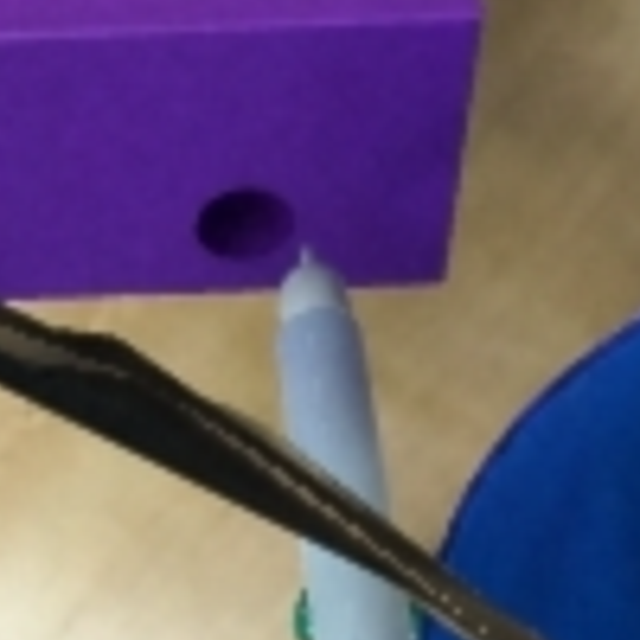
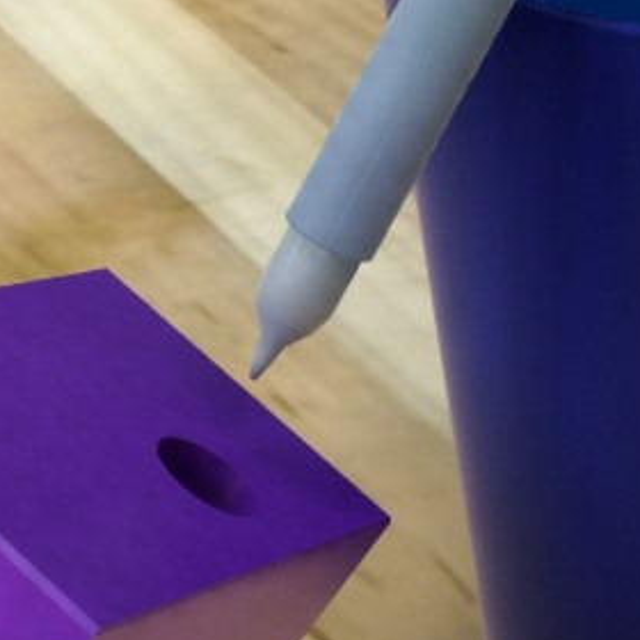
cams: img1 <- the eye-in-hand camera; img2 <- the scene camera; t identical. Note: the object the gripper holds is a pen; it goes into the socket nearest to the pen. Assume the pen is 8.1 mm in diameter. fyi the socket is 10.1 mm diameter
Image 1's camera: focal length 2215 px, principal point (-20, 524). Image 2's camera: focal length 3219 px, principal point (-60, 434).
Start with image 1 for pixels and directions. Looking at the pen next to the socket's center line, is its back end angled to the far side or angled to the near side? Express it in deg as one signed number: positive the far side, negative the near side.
-7
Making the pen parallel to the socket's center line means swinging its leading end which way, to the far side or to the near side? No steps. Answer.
Near side
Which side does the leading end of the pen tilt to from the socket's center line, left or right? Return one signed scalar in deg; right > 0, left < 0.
-1
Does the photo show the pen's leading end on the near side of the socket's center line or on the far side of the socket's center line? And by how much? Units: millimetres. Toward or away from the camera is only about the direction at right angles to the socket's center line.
2.8 mm to the near side
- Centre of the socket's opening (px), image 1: (244, 224)
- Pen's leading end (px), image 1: (306, 248)
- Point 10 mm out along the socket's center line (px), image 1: (251, 296)
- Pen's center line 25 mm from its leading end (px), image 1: (331, 419)
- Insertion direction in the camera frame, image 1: [0.01, -0.79, 0.61]
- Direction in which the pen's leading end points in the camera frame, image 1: [0.02, -0.71, 0.71]
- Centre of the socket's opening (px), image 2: (207, 476)
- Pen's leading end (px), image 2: (252, 378)
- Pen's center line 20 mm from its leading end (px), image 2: (363, 173)
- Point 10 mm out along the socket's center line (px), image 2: (274, 385)
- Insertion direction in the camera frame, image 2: [-0.51, 0.76, 0.41]
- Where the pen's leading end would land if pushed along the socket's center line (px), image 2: (206, 442)
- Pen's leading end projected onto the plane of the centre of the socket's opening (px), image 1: (300, 198)
